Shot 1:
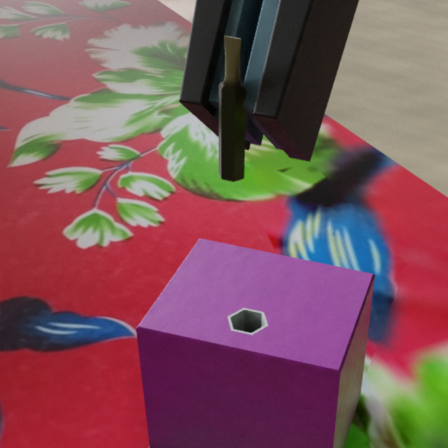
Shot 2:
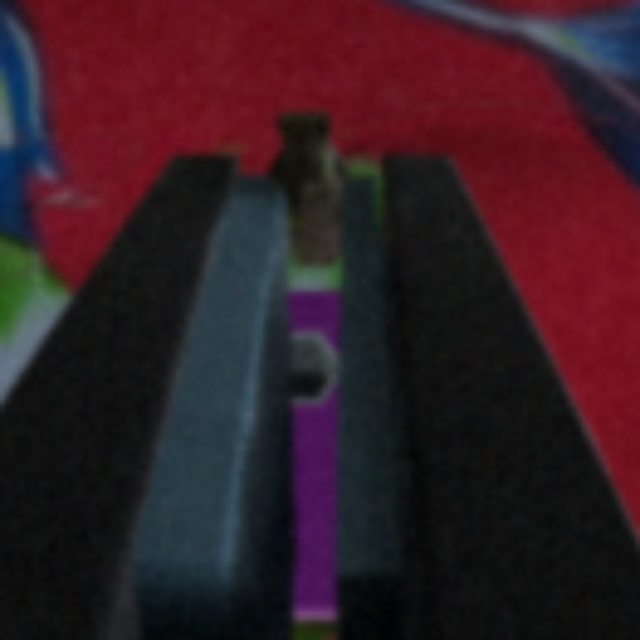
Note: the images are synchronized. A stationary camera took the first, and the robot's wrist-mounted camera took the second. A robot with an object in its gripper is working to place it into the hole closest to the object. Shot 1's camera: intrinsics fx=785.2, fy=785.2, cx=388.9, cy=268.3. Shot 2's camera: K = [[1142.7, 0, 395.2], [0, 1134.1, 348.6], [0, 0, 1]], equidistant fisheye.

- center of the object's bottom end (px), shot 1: (231, 177)
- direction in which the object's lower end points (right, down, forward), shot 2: [-0.04, 0.17, 0.98]

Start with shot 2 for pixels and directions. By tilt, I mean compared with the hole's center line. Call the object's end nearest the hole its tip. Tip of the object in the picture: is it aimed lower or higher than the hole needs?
higher

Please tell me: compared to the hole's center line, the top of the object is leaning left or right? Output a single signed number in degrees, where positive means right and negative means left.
0
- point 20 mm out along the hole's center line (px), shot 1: (247, 241)
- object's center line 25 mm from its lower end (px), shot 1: (232, 37)
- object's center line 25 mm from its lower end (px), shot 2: (303, 116)

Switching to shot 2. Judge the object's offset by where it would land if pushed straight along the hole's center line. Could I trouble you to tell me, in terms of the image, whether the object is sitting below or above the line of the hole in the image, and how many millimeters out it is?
Above, 1 mm

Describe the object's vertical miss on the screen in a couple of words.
Too far up
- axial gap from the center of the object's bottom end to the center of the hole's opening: 3.4 cm
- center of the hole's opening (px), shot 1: (247, 321)
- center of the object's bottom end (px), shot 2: (315, 244)
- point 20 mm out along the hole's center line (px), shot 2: (288, 311)
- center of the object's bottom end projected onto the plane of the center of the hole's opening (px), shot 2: (326, 358)
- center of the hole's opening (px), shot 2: (300, 368)
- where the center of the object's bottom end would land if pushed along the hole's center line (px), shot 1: (233, 321)
